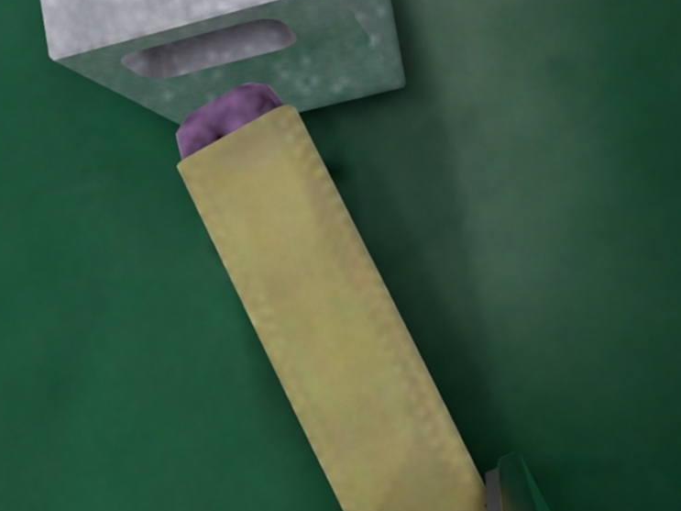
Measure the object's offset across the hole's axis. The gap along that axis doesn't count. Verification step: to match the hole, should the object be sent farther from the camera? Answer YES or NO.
NO
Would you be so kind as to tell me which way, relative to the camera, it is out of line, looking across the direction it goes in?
Away from the camera
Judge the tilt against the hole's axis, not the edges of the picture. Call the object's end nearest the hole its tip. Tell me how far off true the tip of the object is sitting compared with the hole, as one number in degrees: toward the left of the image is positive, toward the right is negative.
16.3°
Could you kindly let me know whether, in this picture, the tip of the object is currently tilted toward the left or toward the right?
The tip is tilted toward the left.
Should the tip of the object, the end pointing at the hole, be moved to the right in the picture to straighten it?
Yes
